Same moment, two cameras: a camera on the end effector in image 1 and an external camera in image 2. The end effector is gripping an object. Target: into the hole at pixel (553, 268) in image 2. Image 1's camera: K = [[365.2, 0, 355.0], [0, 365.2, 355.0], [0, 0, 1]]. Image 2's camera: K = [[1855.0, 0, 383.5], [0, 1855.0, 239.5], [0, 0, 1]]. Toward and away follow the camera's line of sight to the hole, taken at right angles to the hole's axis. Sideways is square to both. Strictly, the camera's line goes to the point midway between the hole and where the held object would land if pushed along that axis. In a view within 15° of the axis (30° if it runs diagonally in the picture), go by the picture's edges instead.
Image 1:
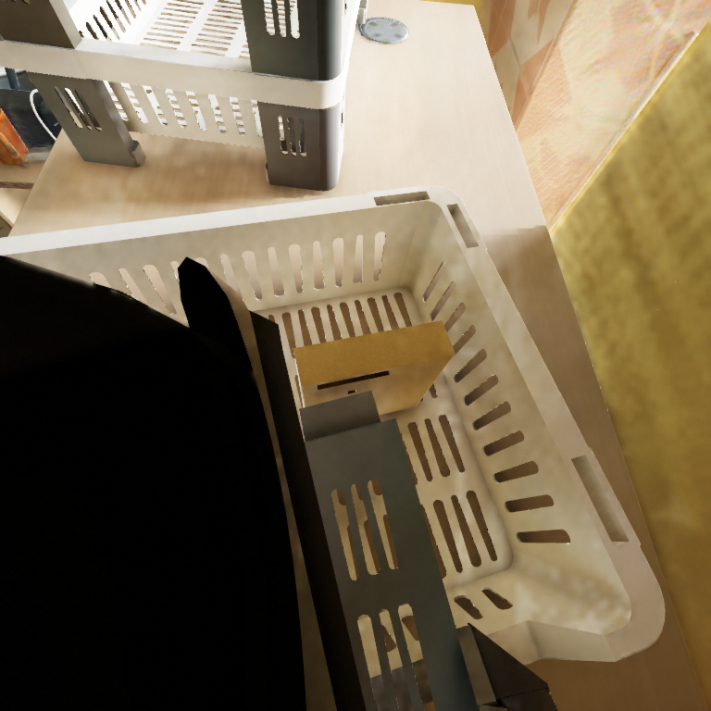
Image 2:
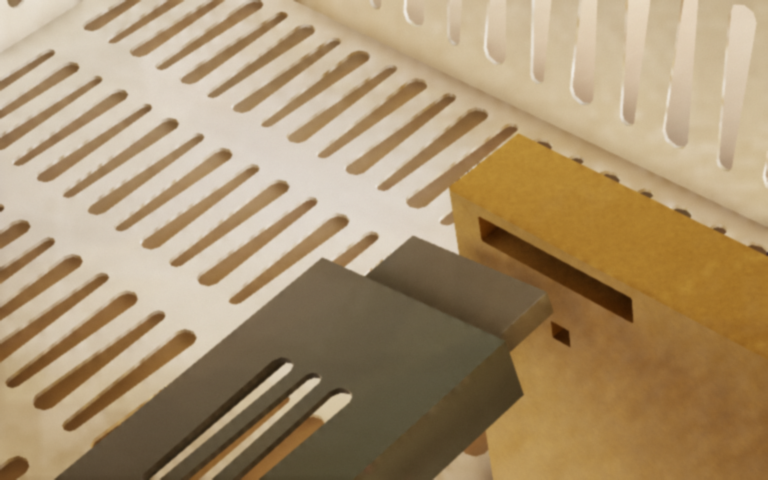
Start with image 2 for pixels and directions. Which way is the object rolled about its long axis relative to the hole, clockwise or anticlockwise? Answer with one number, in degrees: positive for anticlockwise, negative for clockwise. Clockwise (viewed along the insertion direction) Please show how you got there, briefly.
Across its leading end, its midline runs from (477, 262) to (484, 283)
Matched to the hole, that would run from (478, 263) to (482, 282)
So it's rolled about 9° anticlockwise
Answer: +9
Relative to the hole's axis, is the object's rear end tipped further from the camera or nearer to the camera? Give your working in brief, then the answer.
Leading end at (480, 273)
50 mm back along its center line: (300, 431)
If it were straight, that would be at (298, 421)
The difference has a component of 4.7 px further from the camera
At about 2.01 px/mm, that's 4.7 / 2.01 = 2.3 mm
Its rear end leans asin(2.3 / 50) = 3° that way, so its leading end points nearer to the camera
Answer: further
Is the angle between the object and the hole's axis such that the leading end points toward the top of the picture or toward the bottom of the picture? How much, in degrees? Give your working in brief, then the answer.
Leading end at (480, 273)
50 mm back along its center line: (300, 431)
If it were straight, that would be at (298, 421)
The difference has a component of 8.2 px toward the bottom of the picture
At about 5.38 px/mm, that's 8.2 / 5.38 = 1.5 mm
Its rear end leans asin(1.5 / 50) = 2° that way, so its leading end points toward the top of the picture
Answer: 2° up
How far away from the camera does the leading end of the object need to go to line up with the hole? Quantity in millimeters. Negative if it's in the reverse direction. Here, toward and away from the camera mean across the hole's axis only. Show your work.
Image 2: leading end at (480, 273), hole at (553, 268)
Image 1: leading end at (336, 400), hole at (354, 379)
Let g be the gap along the axis, d the offset away from image 2's camera, and s the offset downward in image 2
s ≈ -8.5 mm
In image 2 it looks 11.6 mm out along the axis: 0.86 g + 0.51 d + 0.01 s = 11.6
In image 1 it looks -12.0 mm across the axis (right is positive): -0.74 d + 0.67 s = -12.0
Solving: g = 8.5 mm, d = 8.5 mm
Answer: -8.5
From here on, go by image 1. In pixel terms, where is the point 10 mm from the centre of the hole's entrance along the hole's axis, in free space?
(359, 397)
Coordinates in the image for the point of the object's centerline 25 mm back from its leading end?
(347, 449)
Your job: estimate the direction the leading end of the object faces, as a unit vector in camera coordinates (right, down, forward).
[-0.24, -0.91, 0.35]
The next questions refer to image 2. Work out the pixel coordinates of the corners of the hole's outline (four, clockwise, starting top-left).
(478, 215), (631, 298), (633, 323), (481, 240)
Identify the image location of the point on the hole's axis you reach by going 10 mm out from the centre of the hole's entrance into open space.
(519, 296)
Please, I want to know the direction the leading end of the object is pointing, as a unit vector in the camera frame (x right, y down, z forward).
[0.70, -0.58, 0.42]
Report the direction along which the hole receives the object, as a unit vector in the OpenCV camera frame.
[0.70, -0.54, 0.46]
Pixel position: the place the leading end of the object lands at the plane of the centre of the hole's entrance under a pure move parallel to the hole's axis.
(509, 249)
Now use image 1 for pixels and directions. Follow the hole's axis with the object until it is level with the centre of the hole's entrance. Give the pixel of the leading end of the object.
(332, 385)
